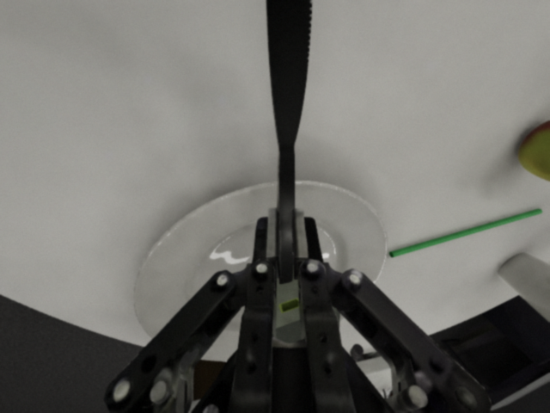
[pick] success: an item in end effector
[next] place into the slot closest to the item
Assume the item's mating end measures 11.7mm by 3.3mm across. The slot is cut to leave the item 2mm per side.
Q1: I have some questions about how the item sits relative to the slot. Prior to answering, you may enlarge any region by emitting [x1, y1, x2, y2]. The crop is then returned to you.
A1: [240, 230, 340, 330]
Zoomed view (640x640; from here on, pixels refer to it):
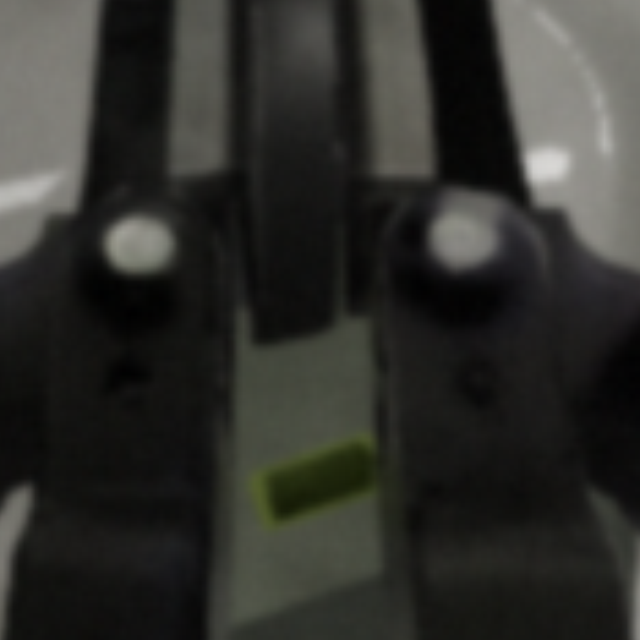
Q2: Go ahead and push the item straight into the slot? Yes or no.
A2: No. Tilt the item's rear end 7 deg left and 2 deg away from the camera, pivoting on its leading end. Roll it 2 deg counterclockwise, as seen from its rear end. Then slide it straight in.
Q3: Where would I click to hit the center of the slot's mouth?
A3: [320, 480]
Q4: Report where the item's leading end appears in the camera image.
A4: [290, 329]
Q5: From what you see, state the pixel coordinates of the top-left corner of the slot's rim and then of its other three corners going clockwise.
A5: [259, 476], [364, 439], [382, 484], [275, 523]
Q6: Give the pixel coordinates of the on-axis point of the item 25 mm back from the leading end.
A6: [291, 200]
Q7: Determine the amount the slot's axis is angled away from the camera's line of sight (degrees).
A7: 31
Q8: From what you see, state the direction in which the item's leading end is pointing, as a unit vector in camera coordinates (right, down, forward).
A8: [0.03, 0.80, 0.60]
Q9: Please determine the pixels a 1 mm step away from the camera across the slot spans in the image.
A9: 6.7
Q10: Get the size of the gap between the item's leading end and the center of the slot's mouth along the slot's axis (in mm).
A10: 34.4
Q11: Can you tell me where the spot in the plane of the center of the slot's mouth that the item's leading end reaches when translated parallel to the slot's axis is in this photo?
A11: [319, 480]
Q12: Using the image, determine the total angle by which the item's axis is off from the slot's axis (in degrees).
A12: 7
